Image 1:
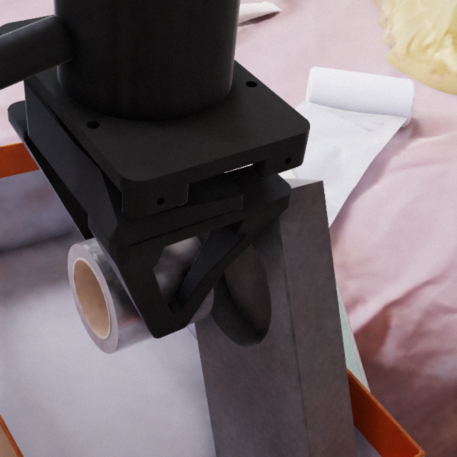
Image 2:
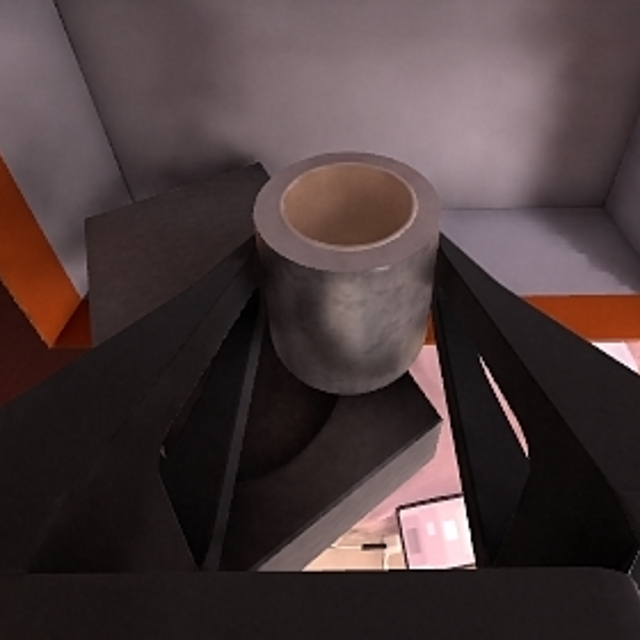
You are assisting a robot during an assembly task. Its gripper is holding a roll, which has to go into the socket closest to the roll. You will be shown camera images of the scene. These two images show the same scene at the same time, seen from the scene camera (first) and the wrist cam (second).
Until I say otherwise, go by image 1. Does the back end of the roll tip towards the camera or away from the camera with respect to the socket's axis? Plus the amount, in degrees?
Away, 2 degrees

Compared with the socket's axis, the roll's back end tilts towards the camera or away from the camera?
Away

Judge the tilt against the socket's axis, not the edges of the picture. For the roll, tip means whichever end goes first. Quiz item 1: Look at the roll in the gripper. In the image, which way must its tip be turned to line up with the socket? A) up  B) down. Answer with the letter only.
B

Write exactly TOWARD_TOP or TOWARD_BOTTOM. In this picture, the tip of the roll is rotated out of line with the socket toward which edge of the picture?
TOWARD_TOP

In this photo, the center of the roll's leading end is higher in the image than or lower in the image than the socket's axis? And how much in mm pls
Higher, 11.7 mm

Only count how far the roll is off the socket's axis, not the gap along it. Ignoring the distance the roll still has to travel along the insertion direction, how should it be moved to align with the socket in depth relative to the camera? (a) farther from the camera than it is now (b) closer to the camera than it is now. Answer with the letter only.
b

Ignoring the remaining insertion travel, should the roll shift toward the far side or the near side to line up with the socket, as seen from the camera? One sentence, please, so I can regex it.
It should shift toward the near side.
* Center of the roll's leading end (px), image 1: (185, 267)
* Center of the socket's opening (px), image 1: (231, 283)
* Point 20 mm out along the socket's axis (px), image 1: (187, 297)
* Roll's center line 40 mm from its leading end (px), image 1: (97, 296)
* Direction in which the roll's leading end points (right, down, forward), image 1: [0.83, -0.27, 0.48]
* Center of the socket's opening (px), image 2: (250, 363)
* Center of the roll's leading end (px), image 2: (349, 314)
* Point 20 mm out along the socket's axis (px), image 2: (239, 319)
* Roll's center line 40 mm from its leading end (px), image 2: (348, 208)
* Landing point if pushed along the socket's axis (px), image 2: (349, 321)
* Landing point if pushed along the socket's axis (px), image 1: (191, 265)
